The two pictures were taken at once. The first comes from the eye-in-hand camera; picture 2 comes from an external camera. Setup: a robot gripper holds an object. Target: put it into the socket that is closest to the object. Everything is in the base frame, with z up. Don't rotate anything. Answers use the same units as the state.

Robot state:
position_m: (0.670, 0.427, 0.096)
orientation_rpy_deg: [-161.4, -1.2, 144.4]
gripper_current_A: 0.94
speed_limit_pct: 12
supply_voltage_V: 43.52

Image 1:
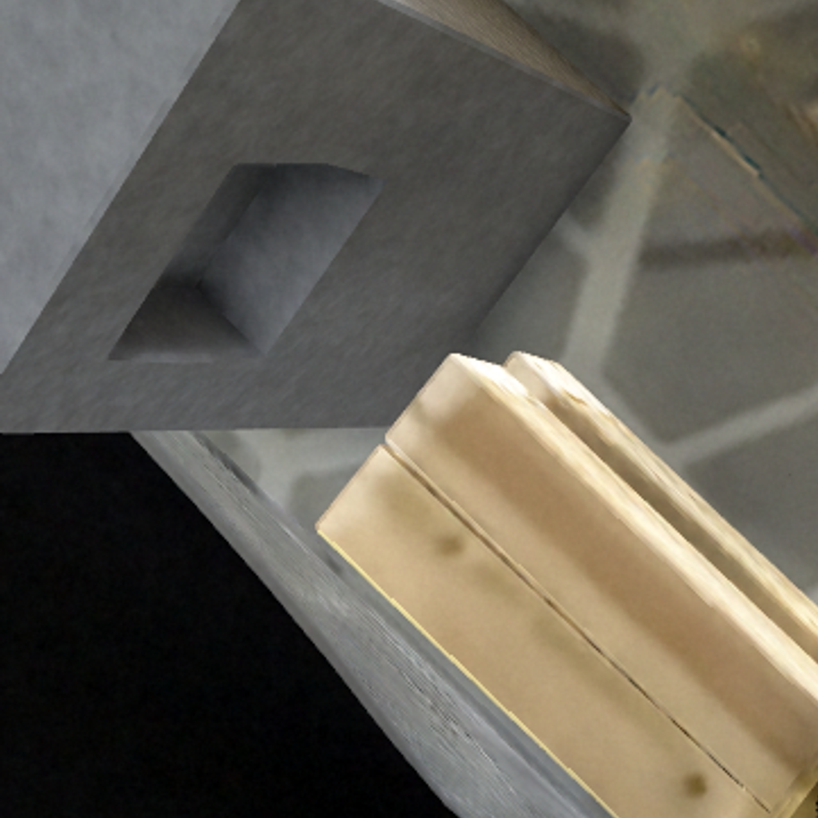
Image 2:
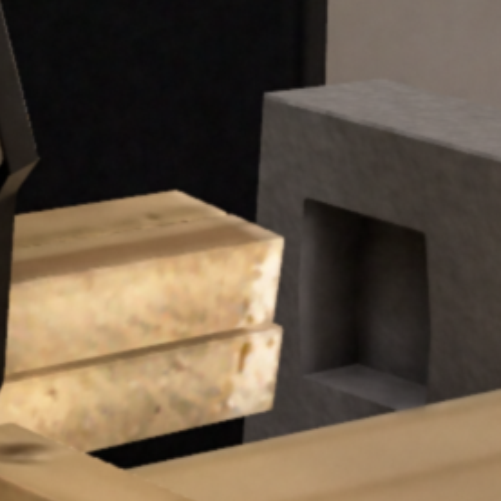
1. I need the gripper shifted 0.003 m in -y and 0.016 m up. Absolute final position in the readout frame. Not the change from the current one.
(0.670, 0.424, 0.112)
